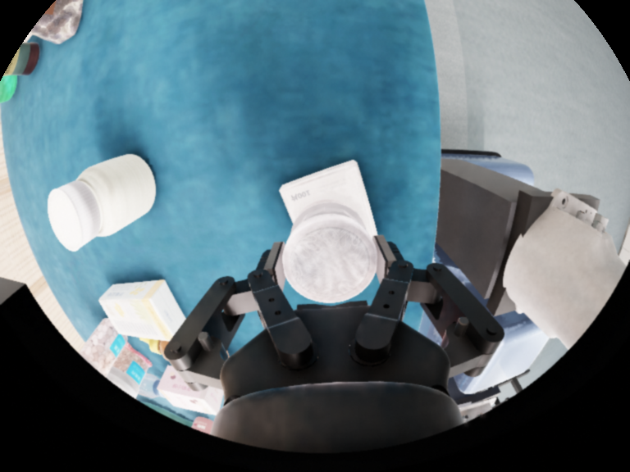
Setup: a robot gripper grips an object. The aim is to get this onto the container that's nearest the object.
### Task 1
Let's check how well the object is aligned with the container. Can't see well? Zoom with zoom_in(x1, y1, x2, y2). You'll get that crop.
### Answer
zoom_in(250, 190, 390, 330)
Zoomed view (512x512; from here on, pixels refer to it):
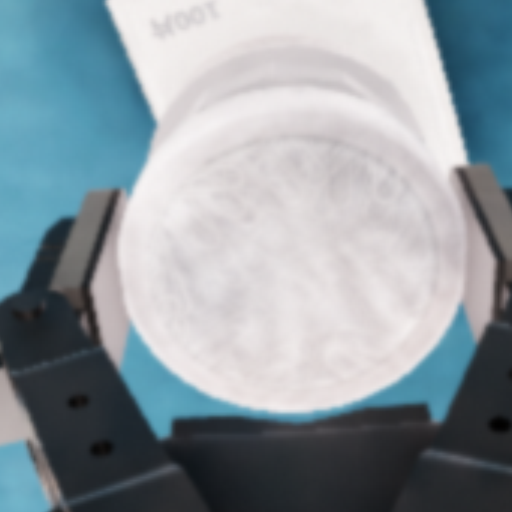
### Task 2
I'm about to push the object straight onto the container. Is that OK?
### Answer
No. Tilt the object's back end 5° further from the camera, pivoting on its leading end. Shift the object 2.7 mm further from the camera. Then push it straight on.
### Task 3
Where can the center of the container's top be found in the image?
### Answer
(290, 198)
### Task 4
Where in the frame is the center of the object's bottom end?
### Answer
(292, 248)
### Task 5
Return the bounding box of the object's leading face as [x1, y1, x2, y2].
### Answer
[125, 86, 458, 386]
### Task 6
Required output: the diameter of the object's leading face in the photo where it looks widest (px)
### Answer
334
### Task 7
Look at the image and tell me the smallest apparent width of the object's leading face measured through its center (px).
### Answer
298
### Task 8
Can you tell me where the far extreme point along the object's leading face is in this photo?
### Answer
(305, 385)
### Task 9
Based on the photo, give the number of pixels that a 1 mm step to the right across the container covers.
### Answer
4.7
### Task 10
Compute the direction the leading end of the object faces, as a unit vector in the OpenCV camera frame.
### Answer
[0.03, -0.36, 0.93]
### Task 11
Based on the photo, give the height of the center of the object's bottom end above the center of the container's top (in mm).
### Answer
25.5
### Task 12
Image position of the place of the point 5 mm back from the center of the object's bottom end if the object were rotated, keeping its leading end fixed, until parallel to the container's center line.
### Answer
(293, 262)
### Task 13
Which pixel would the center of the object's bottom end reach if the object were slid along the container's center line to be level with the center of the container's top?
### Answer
(286, 187)
